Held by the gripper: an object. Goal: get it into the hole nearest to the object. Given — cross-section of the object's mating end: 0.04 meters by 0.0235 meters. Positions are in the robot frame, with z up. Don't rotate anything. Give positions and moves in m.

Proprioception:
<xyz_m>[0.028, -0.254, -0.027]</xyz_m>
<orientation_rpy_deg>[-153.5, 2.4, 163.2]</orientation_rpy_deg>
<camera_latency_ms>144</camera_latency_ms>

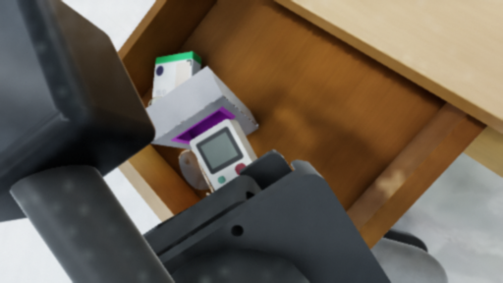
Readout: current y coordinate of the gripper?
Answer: -0.254 m
